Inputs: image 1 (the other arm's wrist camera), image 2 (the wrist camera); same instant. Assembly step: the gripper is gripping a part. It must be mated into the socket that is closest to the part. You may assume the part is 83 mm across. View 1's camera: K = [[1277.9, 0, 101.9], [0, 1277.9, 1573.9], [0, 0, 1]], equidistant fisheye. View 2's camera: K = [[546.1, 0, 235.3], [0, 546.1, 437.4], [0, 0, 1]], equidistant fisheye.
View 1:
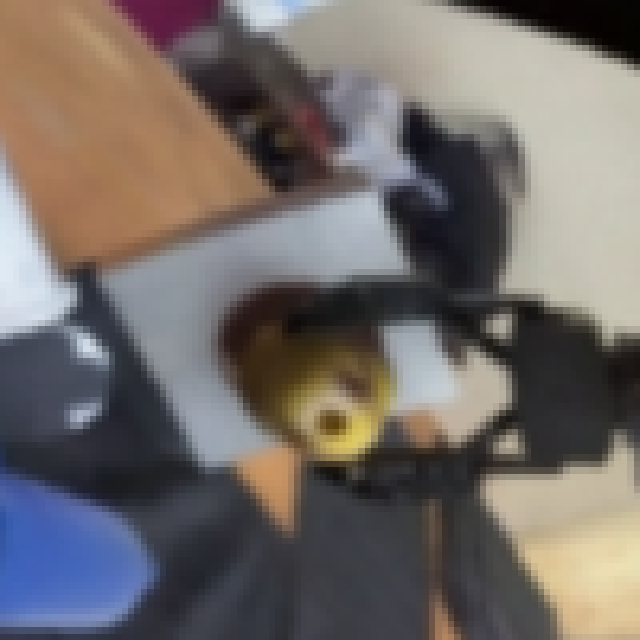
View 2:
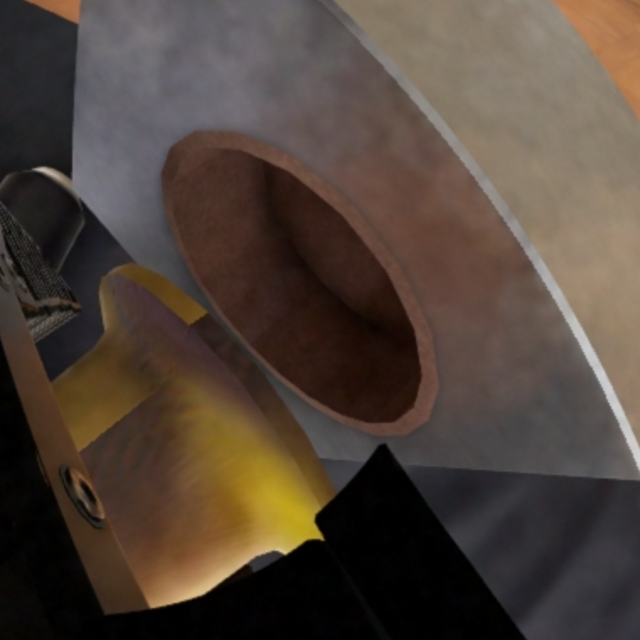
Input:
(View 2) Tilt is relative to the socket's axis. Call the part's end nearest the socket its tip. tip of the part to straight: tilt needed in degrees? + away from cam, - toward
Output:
-2°
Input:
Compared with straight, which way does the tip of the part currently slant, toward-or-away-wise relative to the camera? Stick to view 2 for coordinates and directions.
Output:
Away from the camera
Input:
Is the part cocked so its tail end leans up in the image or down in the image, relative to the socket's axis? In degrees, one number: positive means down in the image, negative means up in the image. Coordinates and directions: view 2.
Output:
-4
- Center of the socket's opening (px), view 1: (300, 350)
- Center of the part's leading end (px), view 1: (316, 383)
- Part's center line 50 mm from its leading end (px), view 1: (324, 404)
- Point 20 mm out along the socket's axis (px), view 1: (303, 359)
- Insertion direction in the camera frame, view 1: [0.03, -0.95, 0.31]
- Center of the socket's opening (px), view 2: (282, 297)
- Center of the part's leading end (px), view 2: (218, 418)
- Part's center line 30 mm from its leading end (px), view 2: (116, 498)
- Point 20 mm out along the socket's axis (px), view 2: (225, 345)
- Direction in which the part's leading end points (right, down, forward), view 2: [0.76, -0.60, 0.24]
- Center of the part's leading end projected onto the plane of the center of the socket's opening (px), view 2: (314, 332)
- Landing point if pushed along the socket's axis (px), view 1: (310, 366)
